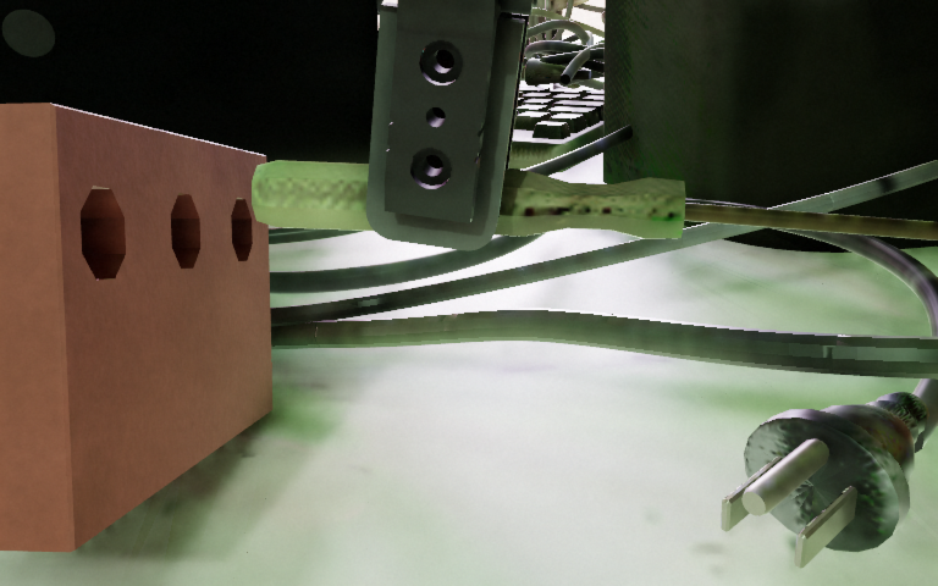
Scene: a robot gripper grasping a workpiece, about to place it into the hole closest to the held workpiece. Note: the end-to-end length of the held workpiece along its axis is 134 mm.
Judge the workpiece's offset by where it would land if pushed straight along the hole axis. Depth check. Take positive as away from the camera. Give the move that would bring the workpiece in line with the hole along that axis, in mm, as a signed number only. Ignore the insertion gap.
-7.6
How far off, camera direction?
7.6 mm too far from the camera.
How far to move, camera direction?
7.6 mm toward the camera.
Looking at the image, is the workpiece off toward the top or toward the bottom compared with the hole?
It's off toward the top of the image.
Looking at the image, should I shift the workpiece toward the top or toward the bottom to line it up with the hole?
Shift it toward the bottom of the image.
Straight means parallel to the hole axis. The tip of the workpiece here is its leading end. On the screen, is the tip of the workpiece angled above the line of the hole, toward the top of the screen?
Yes
